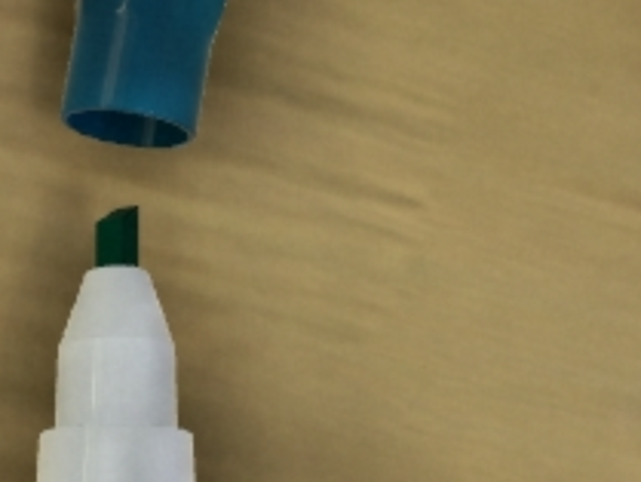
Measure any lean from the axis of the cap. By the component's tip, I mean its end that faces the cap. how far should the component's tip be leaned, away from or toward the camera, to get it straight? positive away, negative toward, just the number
-4°
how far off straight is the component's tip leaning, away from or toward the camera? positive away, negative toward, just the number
+4°
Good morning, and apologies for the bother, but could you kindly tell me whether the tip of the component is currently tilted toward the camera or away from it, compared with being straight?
Away
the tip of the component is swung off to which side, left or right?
left
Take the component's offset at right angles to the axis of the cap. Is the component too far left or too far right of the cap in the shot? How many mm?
Right, 0.7 mm
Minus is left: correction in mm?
-0.7 mm
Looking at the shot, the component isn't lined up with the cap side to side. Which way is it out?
Right
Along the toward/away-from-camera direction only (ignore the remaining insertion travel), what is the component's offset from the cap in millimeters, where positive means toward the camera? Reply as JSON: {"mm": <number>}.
{"mm": 2.6}
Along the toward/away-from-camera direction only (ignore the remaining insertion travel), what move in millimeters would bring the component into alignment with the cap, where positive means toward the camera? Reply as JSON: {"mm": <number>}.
{"mm": -2.6}
